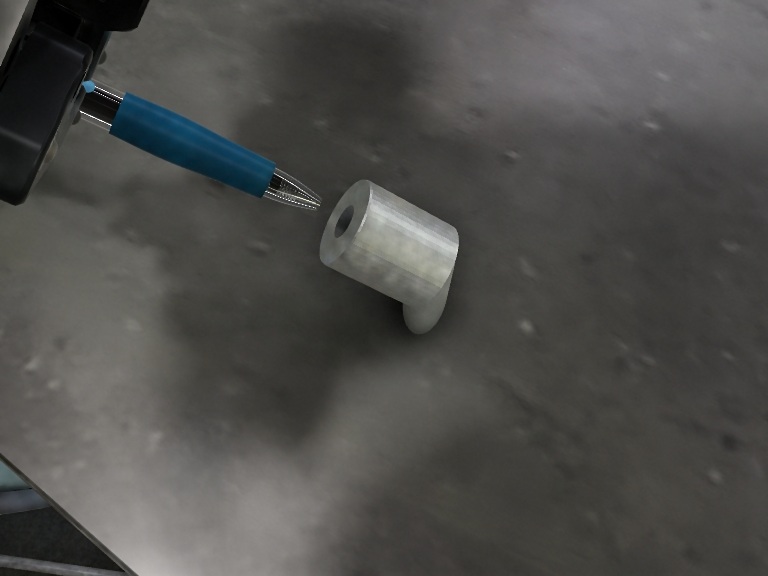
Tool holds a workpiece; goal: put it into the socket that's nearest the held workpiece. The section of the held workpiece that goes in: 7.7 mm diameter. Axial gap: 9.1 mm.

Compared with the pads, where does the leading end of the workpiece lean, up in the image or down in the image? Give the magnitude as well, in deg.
0.4° down

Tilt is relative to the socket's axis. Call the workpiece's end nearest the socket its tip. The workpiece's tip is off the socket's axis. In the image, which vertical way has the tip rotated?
Up

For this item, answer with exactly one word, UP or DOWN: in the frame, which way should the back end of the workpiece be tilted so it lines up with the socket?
UP

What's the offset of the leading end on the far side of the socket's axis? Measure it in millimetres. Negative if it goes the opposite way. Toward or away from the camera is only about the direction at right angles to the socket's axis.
-2.3

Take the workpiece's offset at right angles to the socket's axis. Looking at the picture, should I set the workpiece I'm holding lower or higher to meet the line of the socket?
lower

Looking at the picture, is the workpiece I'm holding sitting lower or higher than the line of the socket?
higher

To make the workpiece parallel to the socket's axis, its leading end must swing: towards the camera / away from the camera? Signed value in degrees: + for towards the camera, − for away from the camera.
-6.0

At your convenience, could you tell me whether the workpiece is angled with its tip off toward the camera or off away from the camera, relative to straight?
Toward

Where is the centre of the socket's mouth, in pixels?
(344, 221)

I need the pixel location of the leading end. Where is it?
(318, 204)

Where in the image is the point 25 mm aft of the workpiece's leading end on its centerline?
(229, 163)

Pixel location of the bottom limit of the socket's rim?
(335, 237)

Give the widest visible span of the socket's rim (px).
36

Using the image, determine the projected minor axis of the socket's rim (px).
12

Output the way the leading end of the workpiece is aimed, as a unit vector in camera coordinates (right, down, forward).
[0.88, 0.38, 0.30]

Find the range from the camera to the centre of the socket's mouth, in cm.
23.5 cm

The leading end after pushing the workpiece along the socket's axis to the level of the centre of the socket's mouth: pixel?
(348, 219)

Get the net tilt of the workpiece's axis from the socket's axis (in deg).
6.6
